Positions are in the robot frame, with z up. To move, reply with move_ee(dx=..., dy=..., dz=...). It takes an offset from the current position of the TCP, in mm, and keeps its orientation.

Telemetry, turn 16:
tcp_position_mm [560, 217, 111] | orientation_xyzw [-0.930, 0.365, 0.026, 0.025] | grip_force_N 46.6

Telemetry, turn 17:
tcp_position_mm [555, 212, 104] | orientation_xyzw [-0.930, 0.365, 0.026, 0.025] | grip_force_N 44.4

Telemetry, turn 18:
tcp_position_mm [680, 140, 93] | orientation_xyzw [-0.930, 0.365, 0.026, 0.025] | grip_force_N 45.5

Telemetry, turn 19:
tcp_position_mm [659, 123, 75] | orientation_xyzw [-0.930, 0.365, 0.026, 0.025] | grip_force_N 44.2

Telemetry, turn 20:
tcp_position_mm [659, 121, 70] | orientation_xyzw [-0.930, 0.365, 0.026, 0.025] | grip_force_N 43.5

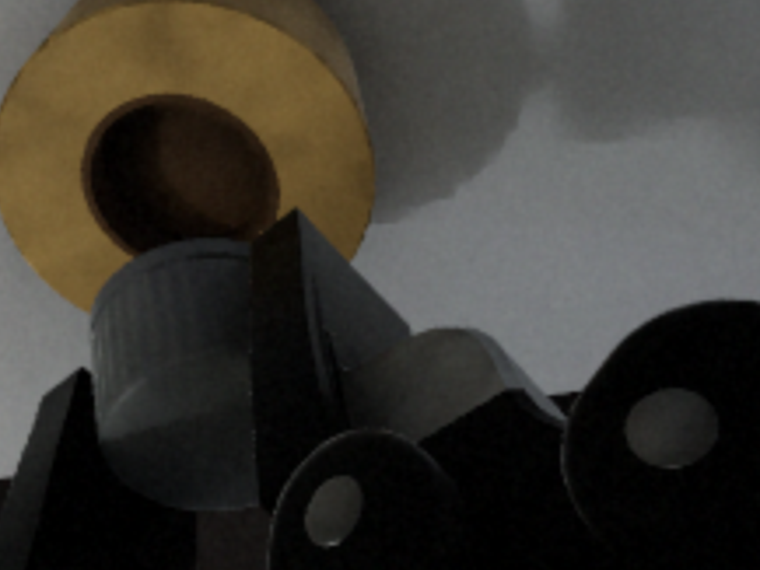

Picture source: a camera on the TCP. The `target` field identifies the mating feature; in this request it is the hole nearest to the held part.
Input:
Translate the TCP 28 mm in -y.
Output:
move_ee(dx=0, dy=-28, dz=0)
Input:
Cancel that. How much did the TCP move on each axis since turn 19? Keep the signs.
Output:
[0, -2, -5]
